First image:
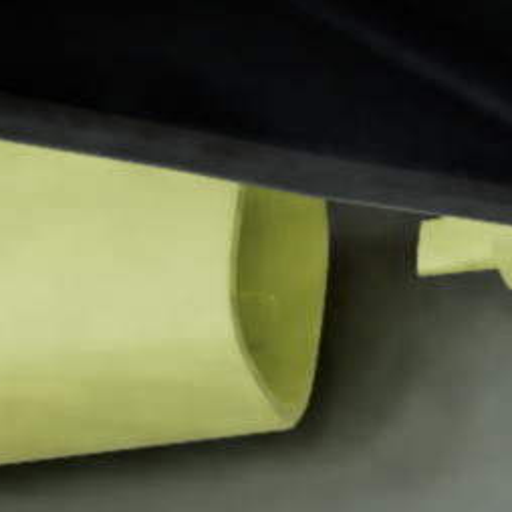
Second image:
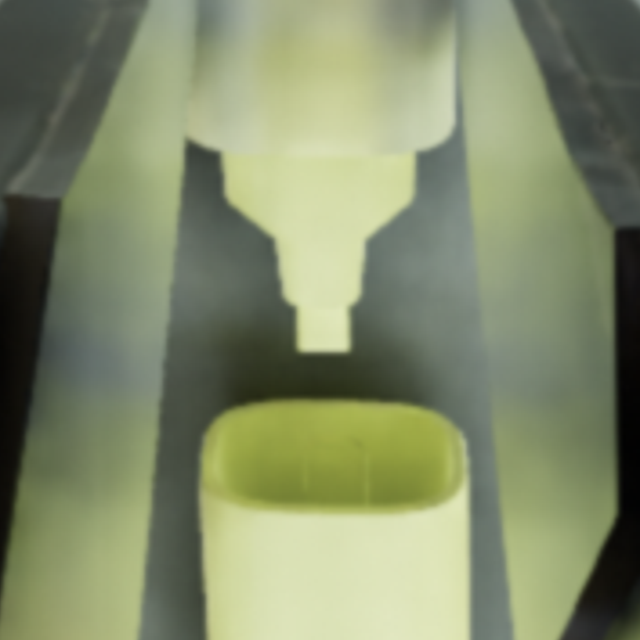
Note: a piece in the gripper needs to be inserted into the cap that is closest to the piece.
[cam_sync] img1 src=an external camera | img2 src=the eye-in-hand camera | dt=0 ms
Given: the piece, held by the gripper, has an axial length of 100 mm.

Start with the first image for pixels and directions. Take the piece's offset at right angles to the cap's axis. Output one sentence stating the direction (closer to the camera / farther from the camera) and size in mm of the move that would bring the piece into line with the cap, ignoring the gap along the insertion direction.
Move it 2 mm closer to the camera.

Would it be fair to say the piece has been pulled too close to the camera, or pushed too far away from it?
pushed

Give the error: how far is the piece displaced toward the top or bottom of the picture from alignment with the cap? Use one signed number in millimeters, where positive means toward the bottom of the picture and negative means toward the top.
+1 mm
